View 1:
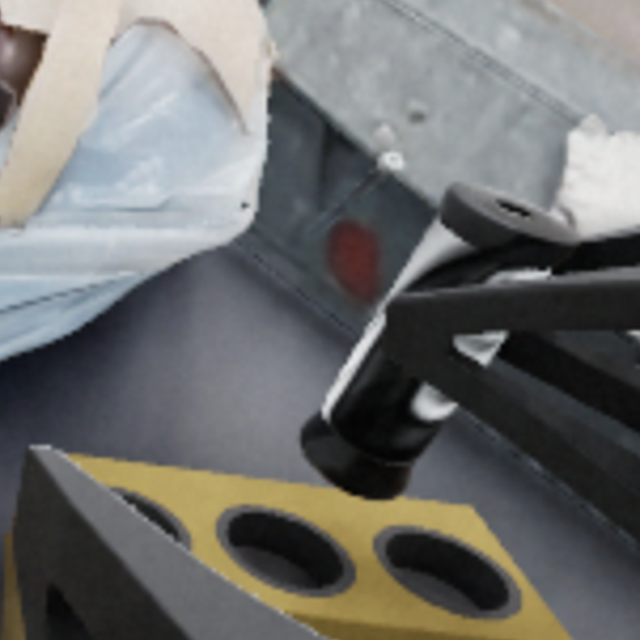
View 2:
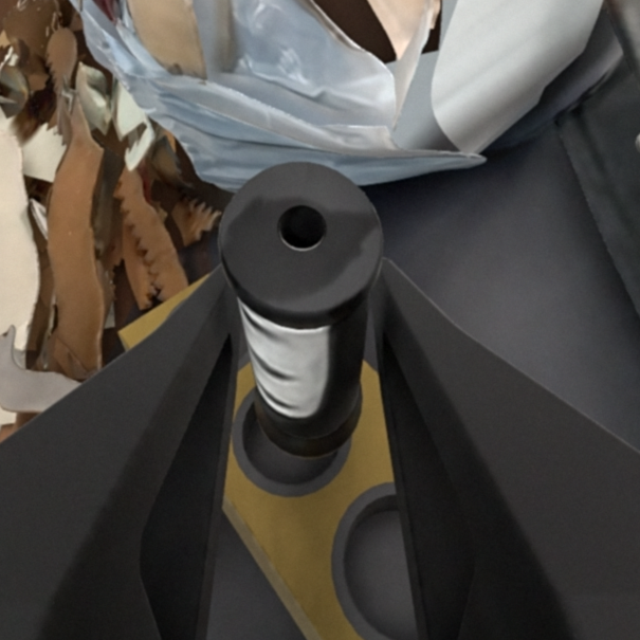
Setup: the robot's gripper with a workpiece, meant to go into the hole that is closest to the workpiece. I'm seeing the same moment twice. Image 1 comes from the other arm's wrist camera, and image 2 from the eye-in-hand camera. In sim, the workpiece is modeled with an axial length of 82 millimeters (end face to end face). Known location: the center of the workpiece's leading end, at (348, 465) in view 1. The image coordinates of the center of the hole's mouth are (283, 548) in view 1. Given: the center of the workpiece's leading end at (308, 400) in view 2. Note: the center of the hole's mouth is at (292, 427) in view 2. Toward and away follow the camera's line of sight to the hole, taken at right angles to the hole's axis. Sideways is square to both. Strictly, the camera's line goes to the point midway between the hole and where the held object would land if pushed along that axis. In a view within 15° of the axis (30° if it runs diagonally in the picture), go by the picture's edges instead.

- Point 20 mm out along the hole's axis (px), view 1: (305, 493)
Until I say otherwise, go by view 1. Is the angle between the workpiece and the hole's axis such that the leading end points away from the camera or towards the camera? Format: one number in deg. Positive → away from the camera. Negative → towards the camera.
+2
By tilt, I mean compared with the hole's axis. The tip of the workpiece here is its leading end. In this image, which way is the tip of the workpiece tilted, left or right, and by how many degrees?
Left, 8 degrees
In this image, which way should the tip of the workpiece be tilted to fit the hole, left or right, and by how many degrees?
Right, 8 degrees
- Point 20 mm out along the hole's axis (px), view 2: (290, 397)
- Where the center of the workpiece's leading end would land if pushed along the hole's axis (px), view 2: (309, 448)
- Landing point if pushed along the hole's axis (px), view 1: (311, 551)
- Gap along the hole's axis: 31 mm
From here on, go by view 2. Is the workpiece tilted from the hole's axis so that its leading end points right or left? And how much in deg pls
0°
